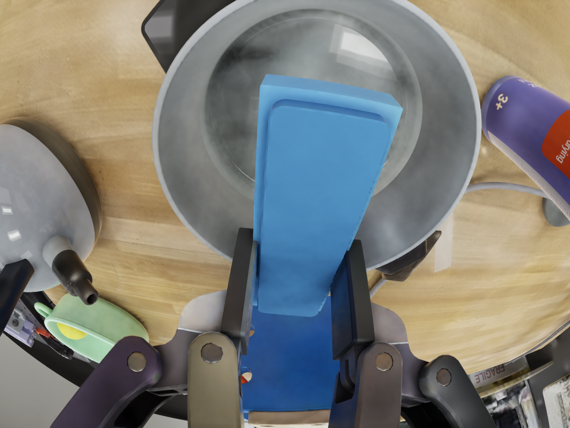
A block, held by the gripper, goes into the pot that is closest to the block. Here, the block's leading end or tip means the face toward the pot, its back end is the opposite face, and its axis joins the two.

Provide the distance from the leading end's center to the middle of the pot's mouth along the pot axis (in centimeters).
1.05 cm

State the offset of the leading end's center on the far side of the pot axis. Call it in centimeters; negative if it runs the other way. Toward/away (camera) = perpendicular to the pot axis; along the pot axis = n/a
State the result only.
+1.15

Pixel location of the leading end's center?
(302, 221)

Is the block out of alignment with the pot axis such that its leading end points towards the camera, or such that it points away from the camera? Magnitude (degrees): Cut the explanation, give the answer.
Towards, 3°

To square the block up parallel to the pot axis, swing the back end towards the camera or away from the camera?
Towards

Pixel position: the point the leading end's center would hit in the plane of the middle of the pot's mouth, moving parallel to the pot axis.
(301, 202)

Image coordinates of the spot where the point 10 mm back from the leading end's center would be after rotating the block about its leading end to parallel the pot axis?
(304, 242)

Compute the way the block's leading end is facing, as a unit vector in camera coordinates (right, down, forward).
[0.05, -0.69, 0.72]

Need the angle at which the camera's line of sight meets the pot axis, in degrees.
32°

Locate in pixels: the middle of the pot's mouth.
(328, 171)
